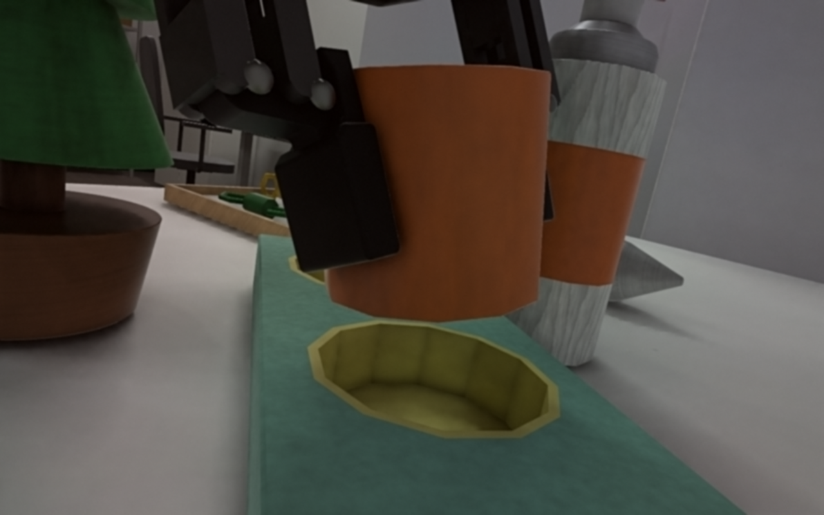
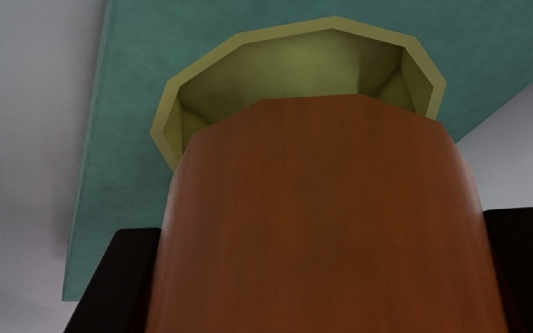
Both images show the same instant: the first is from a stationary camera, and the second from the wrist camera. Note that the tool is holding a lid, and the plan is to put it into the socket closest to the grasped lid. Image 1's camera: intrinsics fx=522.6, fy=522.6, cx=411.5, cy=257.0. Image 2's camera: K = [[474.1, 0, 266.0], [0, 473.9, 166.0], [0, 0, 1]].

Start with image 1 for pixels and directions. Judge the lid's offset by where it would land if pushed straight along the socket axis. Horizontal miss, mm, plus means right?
-3.7 mm
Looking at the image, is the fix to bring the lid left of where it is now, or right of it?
The fix is to bring it right.
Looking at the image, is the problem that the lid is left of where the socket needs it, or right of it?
It's left of it.
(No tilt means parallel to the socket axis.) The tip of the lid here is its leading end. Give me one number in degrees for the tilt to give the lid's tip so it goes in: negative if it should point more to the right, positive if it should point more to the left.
+10°
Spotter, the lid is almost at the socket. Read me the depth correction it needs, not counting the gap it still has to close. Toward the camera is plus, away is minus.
+3.9 mm
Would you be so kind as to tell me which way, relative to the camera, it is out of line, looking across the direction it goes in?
Away from the camera
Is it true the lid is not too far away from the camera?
No
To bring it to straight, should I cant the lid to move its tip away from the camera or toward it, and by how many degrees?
Tip toward the camera, 2°
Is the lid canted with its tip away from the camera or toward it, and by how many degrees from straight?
Tip away from the camera, 2°
